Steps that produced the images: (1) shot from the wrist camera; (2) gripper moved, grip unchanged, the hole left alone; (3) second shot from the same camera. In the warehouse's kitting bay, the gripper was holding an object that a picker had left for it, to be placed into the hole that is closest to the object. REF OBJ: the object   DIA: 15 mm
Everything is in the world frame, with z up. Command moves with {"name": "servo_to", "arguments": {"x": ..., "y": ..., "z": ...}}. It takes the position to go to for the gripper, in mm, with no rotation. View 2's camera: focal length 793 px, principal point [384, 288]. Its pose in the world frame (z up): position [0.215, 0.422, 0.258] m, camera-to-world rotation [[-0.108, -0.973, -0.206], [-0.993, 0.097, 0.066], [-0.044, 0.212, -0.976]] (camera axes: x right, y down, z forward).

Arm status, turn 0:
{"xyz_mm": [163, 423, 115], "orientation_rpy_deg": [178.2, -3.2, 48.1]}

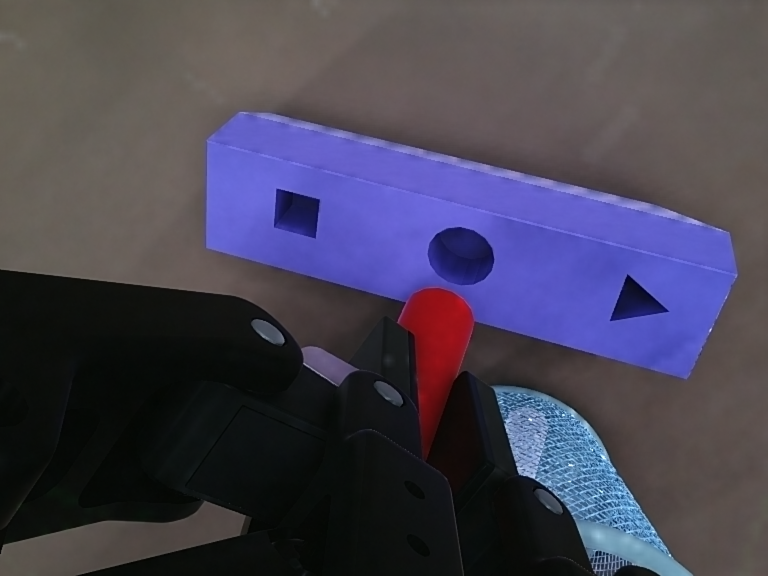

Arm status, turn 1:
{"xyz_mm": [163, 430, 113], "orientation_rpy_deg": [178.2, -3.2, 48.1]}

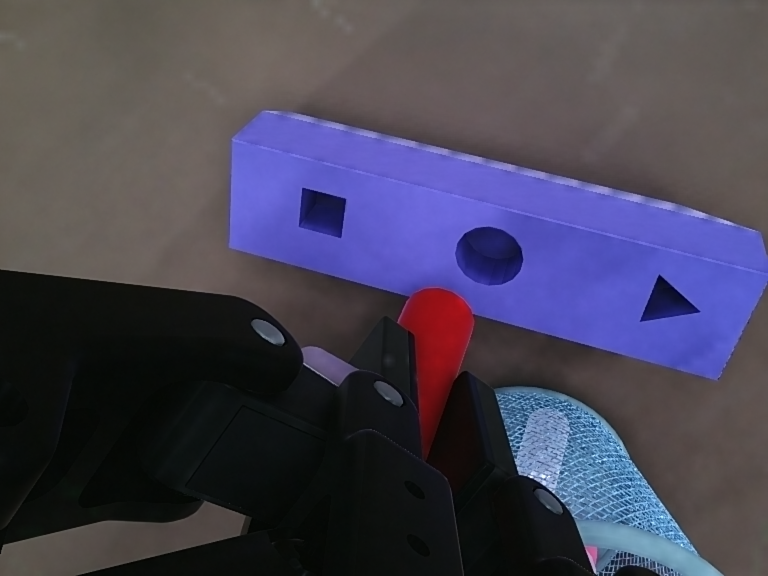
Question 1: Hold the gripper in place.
{"name": "servo_to", "arguments": {"x": 163, "y": 430, "z": 113}}
